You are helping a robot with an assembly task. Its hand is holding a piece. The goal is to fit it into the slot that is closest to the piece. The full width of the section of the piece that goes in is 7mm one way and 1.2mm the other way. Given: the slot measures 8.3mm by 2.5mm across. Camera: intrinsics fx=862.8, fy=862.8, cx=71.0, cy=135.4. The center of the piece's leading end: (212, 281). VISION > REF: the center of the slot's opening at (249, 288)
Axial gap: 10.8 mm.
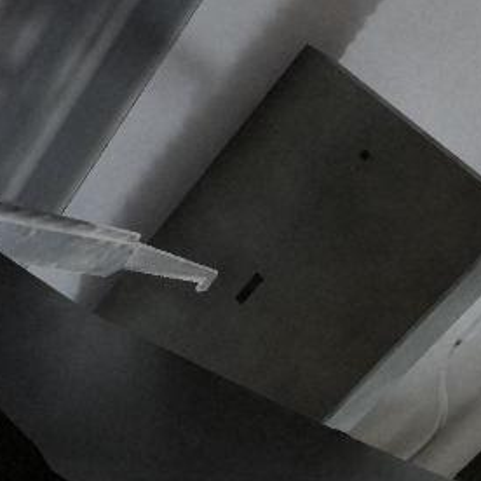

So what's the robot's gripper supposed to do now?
Swing the piece's rear end 3° to the far side, pivoting on its leading end. Shift the piece 3.1 mm to the near side. Then slide it straight in.
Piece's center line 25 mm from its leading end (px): (149, 269)
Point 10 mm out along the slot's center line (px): (225, 284)
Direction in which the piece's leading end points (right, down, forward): [0.63, 0.22, 0.74]
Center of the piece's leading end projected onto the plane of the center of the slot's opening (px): (237, 286)
